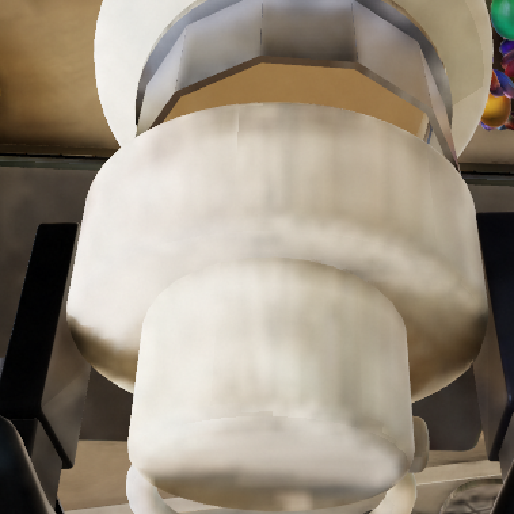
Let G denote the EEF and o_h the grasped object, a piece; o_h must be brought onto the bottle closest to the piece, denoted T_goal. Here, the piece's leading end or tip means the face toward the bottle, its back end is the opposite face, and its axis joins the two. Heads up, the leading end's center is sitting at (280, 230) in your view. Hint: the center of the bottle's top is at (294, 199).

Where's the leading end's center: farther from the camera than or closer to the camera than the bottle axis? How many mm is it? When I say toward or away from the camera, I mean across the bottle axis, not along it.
0.5 mm closer
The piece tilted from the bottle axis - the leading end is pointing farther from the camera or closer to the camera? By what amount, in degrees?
13° closer
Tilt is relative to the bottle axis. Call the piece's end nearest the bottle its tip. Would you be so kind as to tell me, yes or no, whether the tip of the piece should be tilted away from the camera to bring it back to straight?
Yes
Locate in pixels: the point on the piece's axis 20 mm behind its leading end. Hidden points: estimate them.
(278, 327)
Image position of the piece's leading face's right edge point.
(471, 233)
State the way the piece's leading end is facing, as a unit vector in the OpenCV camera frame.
[0.01, -0.83, 0.56]
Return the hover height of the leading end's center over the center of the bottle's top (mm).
9.6
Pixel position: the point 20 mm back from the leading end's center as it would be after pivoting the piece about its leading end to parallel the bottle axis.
(279, 311)
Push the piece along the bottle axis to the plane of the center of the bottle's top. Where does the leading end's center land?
(281, 197)
